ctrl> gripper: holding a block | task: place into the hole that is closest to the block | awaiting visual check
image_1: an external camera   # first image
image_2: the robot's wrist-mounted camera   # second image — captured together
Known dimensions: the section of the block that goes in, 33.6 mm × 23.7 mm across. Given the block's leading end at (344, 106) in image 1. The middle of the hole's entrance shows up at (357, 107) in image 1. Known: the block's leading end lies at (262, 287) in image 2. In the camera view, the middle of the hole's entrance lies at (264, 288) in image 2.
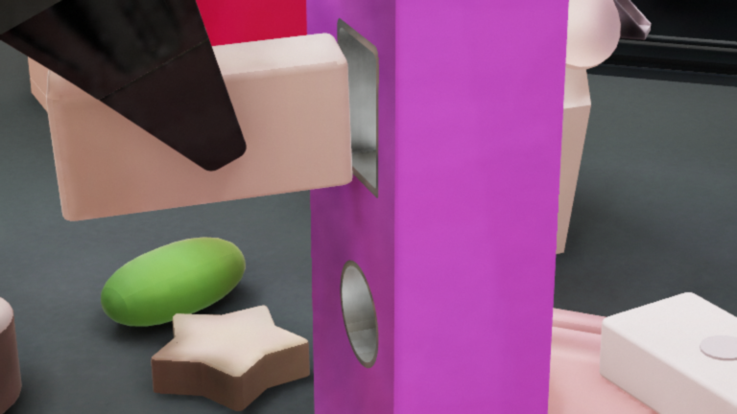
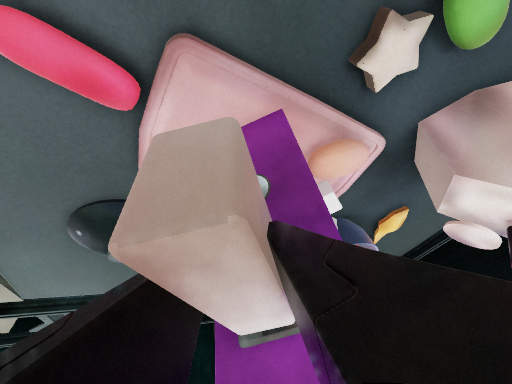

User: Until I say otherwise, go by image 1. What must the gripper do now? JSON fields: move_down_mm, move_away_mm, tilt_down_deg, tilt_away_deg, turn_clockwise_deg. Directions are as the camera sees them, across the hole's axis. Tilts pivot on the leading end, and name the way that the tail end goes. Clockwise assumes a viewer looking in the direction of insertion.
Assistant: {"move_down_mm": 0.5, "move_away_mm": 0.0, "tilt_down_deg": 1, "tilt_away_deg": -9, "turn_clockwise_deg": -1}

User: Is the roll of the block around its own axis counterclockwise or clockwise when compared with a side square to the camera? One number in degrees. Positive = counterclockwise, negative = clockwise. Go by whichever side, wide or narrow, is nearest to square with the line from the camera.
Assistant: -23

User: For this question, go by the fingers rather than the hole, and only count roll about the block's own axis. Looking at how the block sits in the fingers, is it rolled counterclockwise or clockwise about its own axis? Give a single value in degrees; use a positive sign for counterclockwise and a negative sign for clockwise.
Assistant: -3

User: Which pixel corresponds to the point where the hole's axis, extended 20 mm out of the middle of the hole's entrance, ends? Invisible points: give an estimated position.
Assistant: (281, 117)

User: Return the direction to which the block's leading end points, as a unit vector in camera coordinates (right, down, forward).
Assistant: [0.98, -0.13, 0.17]

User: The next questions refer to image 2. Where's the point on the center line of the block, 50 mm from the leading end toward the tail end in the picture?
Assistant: (222, 223)

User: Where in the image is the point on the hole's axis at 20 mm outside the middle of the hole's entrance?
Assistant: (246, 274)

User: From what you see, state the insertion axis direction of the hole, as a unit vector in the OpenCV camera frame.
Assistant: [0.38, 0.58, 0.72]

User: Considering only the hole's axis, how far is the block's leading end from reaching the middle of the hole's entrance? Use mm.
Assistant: 3.3 mm

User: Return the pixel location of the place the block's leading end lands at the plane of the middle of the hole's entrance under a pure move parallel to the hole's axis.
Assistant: (264, 289)

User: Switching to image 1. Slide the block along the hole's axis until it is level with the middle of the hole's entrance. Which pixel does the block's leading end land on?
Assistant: (357, 105)

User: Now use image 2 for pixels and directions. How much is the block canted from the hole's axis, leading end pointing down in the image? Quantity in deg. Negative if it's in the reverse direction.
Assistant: 4

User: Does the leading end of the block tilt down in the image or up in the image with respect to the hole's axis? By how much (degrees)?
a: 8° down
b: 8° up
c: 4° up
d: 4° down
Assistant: d
